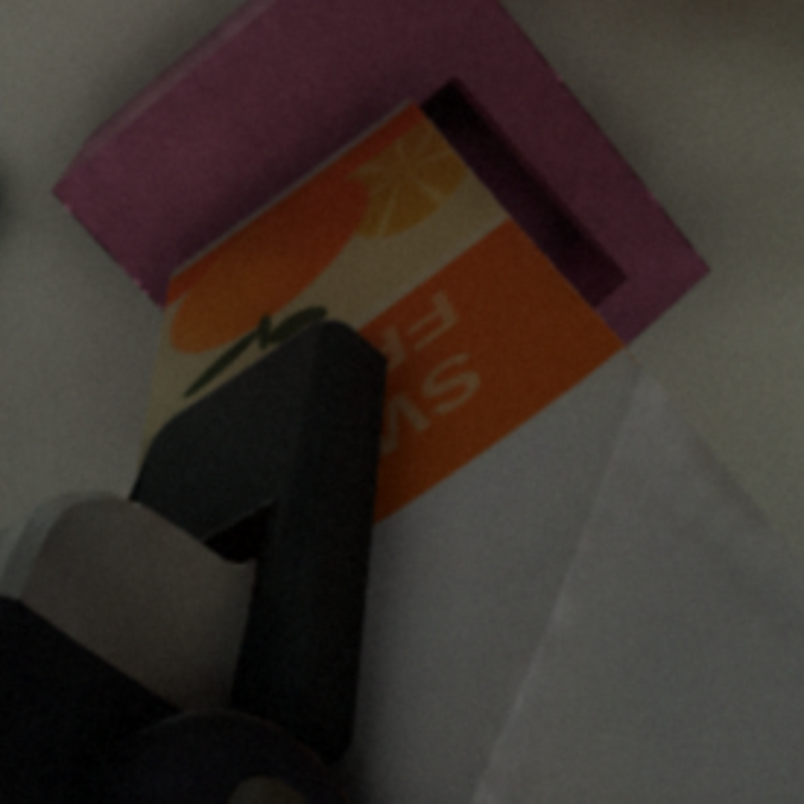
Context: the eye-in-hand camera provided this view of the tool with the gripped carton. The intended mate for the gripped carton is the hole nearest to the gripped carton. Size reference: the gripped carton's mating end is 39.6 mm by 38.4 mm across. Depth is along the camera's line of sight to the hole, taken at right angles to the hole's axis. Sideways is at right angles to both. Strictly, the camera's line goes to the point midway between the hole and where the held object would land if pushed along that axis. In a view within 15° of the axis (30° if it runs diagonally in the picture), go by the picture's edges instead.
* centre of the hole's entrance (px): (430, 279)
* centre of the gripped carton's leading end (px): (377, 288)
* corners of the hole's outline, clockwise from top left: (214, 270), (455, 70), (628, 278), (405, 461)
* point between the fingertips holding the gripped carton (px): (434, 519)
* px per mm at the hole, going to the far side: 6.7
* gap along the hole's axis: 1 mm
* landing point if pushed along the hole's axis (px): (376, 285)
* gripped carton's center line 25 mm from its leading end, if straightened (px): (408, 369)
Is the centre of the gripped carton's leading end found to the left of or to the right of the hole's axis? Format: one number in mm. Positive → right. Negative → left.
-7
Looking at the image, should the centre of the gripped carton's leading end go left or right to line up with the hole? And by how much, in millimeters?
7 mm right
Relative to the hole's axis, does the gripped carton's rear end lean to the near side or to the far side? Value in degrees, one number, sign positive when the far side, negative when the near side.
2
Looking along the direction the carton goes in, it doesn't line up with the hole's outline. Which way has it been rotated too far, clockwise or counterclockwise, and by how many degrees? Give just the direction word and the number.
clockwise 2
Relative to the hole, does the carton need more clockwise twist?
No.
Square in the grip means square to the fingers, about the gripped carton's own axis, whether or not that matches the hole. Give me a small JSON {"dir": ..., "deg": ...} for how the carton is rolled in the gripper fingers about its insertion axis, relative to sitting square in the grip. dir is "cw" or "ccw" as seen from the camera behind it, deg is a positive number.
{"dir": "cw", "deg": 6}
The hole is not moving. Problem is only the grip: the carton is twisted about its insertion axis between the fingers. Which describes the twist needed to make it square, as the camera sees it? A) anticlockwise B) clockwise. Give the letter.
A
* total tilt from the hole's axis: 2 degrees
